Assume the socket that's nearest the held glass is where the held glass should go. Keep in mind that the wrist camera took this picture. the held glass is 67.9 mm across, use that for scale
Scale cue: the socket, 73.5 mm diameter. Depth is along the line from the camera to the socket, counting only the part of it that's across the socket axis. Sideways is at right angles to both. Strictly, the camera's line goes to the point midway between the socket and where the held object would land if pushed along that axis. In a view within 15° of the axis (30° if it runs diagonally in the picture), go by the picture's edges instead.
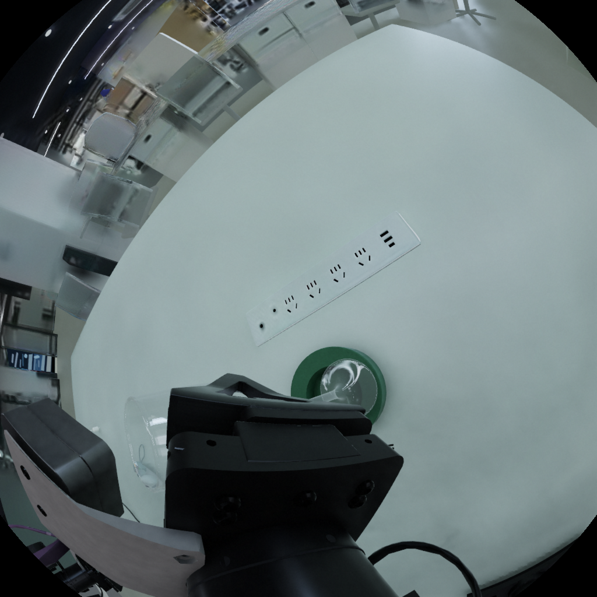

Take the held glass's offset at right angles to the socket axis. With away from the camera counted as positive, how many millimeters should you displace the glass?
30.8 mm
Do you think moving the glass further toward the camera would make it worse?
Yes
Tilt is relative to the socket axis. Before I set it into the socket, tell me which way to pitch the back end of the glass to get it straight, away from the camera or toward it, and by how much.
Toward the camera by 8°
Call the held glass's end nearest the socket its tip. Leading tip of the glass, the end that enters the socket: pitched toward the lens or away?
Toward the lens
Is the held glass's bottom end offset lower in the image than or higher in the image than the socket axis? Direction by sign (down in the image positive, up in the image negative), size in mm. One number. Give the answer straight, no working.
-0.6
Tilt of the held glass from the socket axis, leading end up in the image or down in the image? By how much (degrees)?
1° up
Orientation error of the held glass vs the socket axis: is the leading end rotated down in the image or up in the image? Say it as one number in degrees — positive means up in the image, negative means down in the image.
1
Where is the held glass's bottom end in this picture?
x=348, y=389
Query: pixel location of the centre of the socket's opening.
x=332, y=395
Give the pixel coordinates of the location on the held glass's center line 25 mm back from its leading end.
x=337, y=393
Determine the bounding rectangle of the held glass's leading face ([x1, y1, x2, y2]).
[321, 358, 377, 419]
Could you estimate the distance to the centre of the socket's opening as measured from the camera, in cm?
31.6 cm
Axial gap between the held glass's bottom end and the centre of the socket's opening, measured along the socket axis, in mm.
Unclear from this far: about 8 to 41 mm. A closer look would help.
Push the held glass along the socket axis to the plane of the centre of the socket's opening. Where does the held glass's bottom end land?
x=355, y=386
